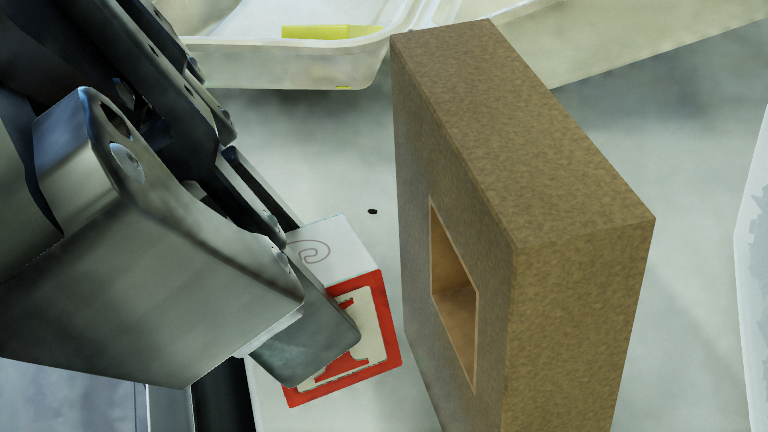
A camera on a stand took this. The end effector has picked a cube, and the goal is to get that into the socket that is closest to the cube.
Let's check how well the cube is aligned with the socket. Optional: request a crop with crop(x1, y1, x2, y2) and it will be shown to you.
crop(210, 32, 610, 432)
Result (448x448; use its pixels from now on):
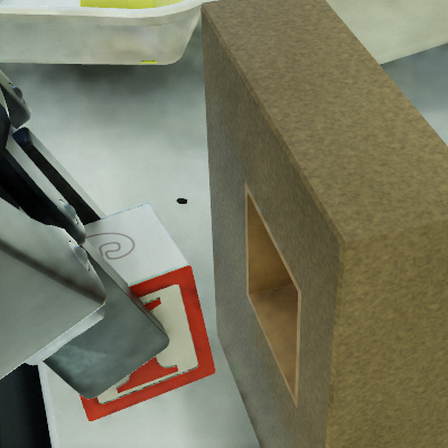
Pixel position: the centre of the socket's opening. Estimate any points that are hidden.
(270, 293)
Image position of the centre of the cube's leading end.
(182, 284)
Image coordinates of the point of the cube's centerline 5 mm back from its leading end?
(161, 292)
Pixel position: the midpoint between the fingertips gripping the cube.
(105, 308)
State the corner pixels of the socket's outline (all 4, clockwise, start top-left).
(247, 191), (298, 292), (294, 398), (248, 295)
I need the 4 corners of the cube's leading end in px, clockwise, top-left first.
(149, 200), (191, 264), (216, 372), (174, 301)
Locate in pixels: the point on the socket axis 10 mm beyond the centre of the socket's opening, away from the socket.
(224, 304)
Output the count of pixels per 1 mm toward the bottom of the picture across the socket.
4.8
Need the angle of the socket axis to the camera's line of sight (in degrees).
77°
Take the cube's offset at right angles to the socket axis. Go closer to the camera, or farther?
Closer.
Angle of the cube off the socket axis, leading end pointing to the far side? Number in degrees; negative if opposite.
+1
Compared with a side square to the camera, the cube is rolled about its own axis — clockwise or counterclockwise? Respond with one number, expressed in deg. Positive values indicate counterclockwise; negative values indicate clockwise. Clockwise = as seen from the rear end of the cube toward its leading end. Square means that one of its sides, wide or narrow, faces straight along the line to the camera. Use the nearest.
-36
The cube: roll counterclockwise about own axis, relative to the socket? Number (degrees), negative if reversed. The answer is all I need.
+10
